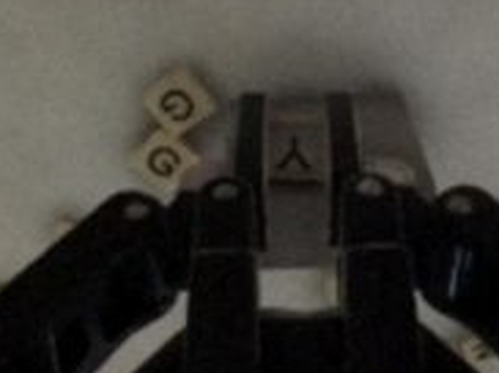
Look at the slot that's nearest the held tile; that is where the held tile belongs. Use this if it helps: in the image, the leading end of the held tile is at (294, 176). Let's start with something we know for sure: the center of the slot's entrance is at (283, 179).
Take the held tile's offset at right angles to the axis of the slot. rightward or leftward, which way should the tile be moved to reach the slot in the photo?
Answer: leftward
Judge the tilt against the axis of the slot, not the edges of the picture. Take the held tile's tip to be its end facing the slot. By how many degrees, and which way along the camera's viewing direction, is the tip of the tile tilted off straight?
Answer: 7.3° away from the camera
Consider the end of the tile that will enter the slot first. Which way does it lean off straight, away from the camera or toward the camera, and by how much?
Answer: Away from the camera, 7.3°
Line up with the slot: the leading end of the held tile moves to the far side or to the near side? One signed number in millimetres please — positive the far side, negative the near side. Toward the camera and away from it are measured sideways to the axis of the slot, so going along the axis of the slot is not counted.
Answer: 0.4
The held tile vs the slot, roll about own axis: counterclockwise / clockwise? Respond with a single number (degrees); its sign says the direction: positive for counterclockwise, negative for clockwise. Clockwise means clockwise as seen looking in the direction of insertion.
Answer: -5.0
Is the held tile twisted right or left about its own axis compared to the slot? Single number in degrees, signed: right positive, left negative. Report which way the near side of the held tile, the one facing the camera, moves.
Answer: -5.0
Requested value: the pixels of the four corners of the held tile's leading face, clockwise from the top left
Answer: (260, 170), (329, 172), (328, 182), (258, 180)
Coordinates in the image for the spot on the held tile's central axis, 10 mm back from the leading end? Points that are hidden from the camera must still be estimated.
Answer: (293, 146)
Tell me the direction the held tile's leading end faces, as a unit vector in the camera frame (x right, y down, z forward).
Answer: [0.02, 0.85, 0.52]
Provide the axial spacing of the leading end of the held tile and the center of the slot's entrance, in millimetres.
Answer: 1.1
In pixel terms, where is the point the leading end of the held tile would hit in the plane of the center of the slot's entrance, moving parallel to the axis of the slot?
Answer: (294, 179)
